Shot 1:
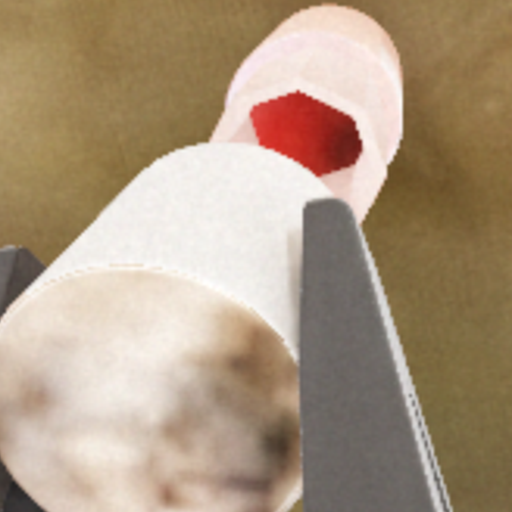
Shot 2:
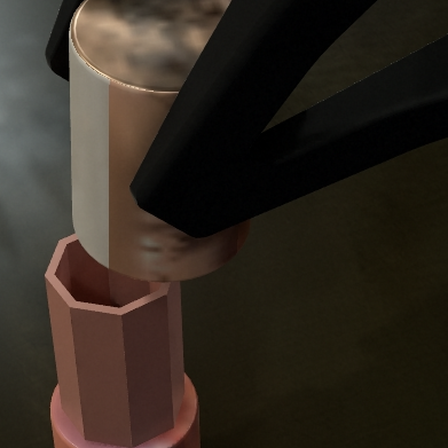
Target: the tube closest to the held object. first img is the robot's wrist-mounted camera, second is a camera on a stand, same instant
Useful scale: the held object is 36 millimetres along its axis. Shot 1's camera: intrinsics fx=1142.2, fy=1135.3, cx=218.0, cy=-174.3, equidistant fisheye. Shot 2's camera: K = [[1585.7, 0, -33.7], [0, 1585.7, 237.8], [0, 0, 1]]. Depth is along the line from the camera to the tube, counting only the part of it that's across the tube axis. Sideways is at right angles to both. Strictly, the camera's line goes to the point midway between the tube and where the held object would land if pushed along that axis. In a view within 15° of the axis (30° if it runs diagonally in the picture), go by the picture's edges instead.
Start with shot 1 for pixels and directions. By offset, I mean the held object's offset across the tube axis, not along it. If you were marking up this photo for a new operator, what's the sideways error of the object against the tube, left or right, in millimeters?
Left, 2 mm
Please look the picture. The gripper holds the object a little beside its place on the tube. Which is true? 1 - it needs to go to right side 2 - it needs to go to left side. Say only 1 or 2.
1
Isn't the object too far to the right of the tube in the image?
No
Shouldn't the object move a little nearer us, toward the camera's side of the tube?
Yes
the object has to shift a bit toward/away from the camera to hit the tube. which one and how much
toward, 9 mm
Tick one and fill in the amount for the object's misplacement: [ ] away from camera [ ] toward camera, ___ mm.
Away from camera, 9 mm
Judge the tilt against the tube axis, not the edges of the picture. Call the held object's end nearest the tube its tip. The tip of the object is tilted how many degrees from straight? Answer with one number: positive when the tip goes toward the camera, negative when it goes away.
+4°
